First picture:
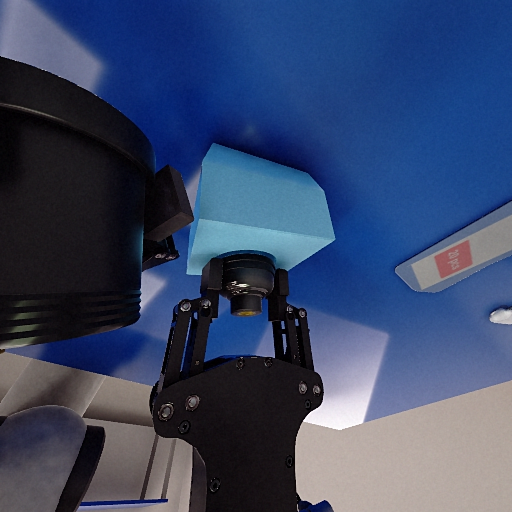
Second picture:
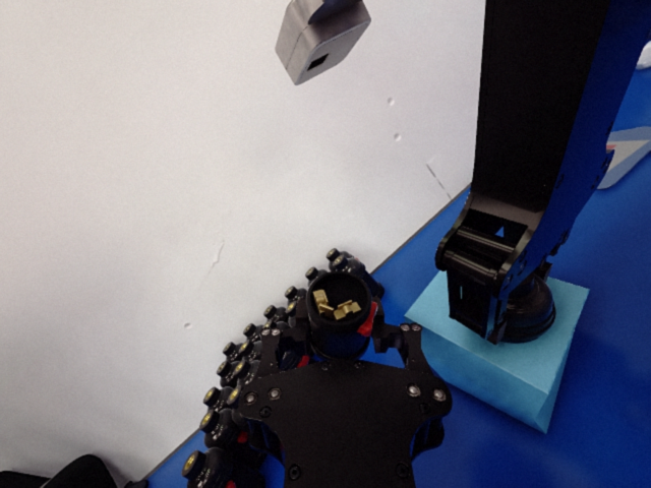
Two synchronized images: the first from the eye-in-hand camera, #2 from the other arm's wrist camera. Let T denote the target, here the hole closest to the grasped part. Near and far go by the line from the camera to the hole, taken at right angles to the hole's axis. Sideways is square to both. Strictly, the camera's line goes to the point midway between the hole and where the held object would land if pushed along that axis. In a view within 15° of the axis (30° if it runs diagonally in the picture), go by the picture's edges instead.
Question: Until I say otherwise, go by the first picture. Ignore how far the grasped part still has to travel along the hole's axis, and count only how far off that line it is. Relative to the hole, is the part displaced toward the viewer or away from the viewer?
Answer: Away from the viewer

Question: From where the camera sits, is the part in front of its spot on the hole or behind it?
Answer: behind

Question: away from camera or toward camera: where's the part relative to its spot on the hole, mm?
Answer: away from camera, 2.8 mm

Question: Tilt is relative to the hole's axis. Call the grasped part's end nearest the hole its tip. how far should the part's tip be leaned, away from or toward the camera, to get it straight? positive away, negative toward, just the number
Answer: -4.7°
